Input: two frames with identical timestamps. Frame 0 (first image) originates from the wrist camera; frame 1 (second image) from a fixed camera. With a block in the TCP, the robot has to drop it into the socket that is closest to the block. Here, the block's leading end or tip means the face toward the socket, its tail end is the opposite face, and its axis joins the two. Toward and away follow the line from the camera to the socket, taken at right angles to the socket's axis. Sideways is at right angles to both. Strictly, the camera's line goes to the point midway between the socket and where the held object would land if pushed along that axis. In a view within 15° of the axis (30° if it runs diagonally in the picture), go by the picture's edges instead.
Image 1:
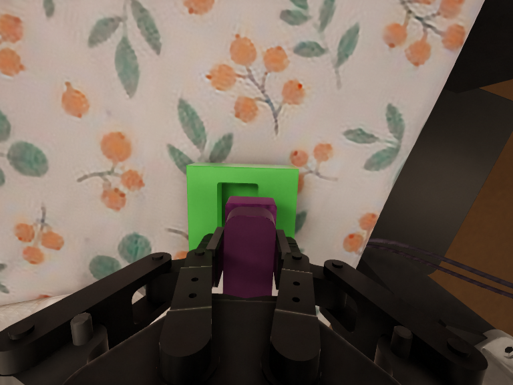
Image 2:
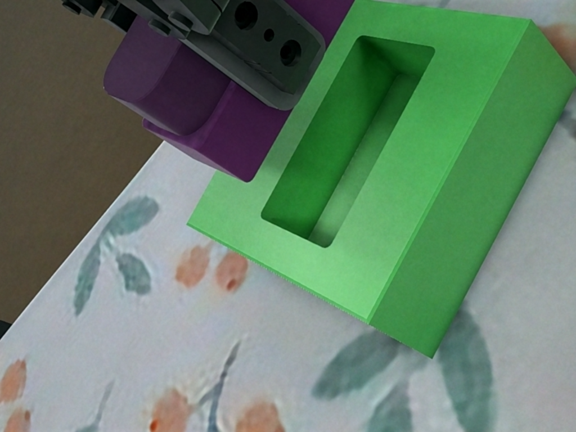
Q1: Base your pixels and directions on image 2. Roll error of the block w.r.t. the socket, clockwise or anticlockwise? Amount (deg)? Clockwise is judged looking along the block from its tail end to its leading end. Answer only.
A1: 1° clockwise
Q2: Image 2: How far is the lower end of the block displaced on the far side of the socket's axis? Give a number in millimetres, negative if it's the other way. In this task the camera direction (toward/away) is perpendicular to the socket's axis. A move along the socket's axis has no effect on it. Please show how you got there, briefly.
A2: Image 2: leading end at x=274, y=73, socket at x=344, y=135
Image 1: leading end at x=249, y=239, socket at x=237, y=221
Let g be the gap along the axis, d the offset away from image 2's camera, and s the offset downward in image 2
s ≈ -1.5 mm
In image 2 it looks 26.2 mm out along the axis: 0.74 g + 0.67 d = 26.2
In image 1 it looks 12.2 mm across the axis (right is positive): 1.0 d + 0.01 s = 12.2
Solving: g = 24.3 mm, d = 12.2 mm
Final answer: 12.2
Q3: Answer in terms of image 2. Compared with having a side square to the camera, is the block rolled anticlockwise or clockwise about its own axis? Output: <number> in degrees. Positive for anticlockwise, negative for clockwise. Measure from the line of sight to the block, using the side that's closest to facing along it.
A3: 14
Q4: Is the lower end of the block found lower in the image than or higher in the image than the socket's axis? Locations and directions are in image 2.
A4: higher
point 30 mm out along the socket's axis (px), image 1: x=233, y=236
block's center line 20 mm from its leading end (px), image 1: x=249, y=252
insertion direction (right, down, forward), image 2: [0.63, 0.40, 0.67]
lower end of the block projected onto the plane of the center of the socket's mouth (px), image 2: x=326, y=114
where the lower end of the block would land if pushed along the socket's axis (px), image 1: x=251, y=227
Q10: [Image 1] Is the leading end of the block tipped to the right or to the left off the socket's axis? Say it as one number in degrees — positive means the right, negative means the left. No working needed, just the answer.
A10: -1
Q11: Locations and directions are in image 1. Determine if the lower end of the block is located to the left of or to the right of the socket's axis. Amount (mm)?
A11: 12.0 mm right
